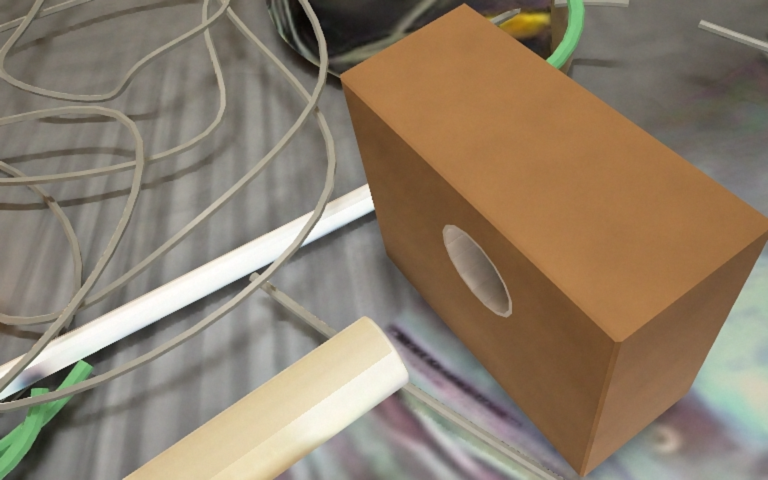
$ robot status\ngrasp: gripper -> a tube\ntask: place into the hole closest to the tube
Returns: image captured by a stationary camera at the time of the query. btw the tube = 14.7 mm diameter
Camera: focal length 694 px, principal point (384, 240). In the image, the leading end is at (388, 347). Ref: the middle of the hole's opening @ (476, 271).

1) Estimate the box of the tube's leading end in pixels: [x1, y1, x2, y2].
[365, 315, 411, 380]

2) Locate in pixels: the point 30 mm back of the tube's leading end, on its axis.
(250, 443)

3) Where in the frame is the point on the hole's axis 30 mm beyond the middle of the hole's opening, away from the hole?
(355, 354)

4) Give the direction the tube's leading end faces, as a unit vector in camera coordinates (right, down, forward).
[0.82, -0.53, 0.23]

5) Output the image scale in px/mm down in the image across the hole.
4.9

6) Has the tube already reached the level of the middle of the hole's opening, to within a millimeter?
No

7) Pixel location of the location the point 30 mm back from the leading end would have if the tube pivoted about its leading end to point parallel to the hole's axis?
(250, 443)

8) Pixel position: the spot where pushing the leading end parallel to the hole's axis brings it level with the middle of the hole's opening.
(491, 276)

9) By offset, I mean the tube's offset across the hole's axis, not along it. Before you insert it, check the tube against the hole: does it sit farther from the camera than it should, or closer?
Closer

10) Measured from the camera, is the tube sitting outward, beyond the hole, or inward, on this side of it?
Inward

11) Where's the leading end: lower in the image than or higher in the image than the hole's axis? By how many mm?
Lower, 2.5 mm

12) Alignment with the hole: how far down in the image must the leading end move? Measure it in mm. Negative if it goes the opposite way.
-2.5
